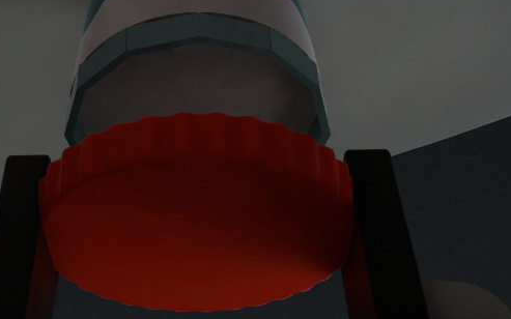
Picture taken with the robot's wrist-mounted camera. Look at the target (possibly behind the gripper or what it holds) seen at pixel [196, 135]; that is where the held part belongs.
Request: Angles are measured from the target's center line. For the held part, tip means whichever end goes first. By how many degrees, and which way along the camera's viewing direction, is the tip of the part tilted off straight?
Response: 7° toward the camera
